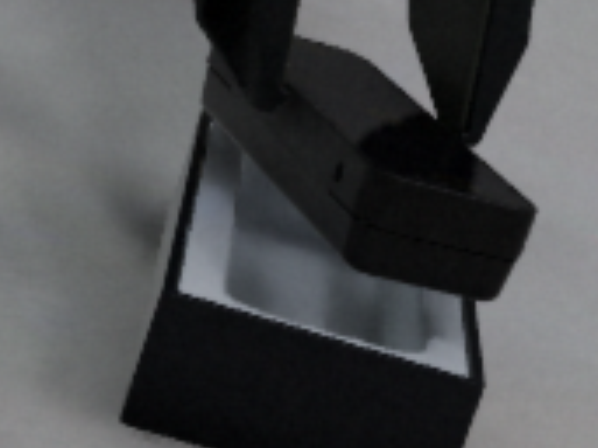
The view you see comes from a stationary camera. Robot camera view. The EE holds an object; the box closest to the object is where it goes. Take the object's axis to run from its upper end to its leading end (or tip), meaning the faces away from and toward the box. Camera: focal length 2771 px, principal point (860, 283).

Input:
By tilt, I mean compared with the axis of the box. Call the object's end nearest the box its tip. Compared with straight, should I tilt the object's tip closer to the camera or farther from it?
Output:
Farther from the camera.
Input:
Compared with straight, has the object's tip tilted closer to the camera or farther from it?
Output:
Closer to the camera.
